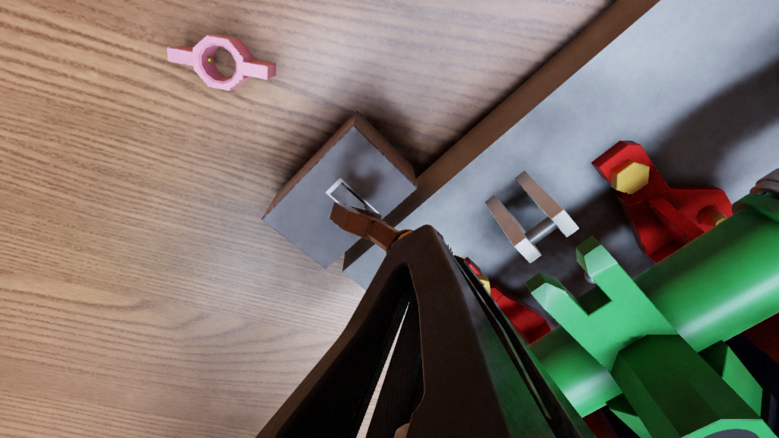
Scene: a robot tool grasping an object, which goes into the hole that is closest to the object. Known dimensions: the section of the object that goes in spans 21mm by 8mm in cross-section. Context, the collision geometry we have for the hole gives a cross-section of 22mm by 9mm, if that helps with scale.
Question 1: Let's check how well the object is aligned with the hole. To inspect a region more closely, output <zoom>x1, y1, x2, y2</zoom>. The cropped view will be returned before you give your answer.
<zoom>230, 160, 420, 350</zoom>
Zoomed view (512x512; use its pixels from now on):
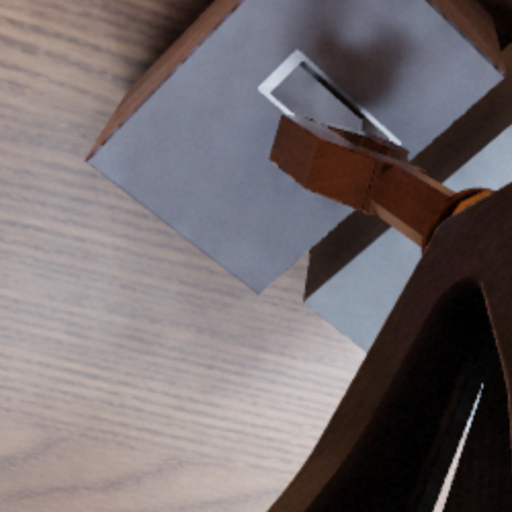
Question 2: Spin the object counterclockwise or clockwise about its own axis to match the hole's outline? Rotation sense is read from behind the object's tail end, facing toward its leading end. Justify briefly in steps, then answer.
Across its leading end, its midline runs from (316, 166) to (329, 122)
Matched to the hole, that would run from (308, 162) to (337, 126)
So it's rolled about 24° counterclockwise
=> Clockwise
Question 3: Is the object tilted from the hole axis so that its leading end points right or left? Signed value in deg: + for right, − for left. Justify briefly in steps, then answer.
Leading end at (323, 144)
30 mm back along its center line: (390, 188)
If it were straight, that would be at (309, 234)
The difference has a component of 72.8 px right
At about 6.81 px/mm, that's 72.8 / 6.81 = 10.7 mm
Its tail end leans asin(10.7 / 30) = 21° that way, so its leading end points left
=> -21
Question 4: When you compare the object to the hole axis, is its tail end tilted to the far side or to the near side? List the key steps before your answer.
Leading end at (323, 144)
30 mm back along its center line: (390, 188)
If it were straight, that would be at (309, 234)
The difference has a component of 46.9 px to the near side
At about 5.89 px/mm, that's 46.9 / 5.89 = 8.0 mm
Its tail end leans asin(8.0 / 30) = 15° that way, so its leading end points to the far side
=> Near side
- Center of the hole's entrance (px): (330, 116)
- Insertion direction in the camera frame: [-0.03, -0.46, 0.89]
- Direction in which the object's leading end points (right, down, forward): [-0.42, -0.23, 0.88]
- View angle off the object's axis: 23 degrees
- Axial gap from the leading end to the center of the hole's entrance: 10.5 mm
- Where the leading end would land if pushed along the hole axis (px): (327, 119)
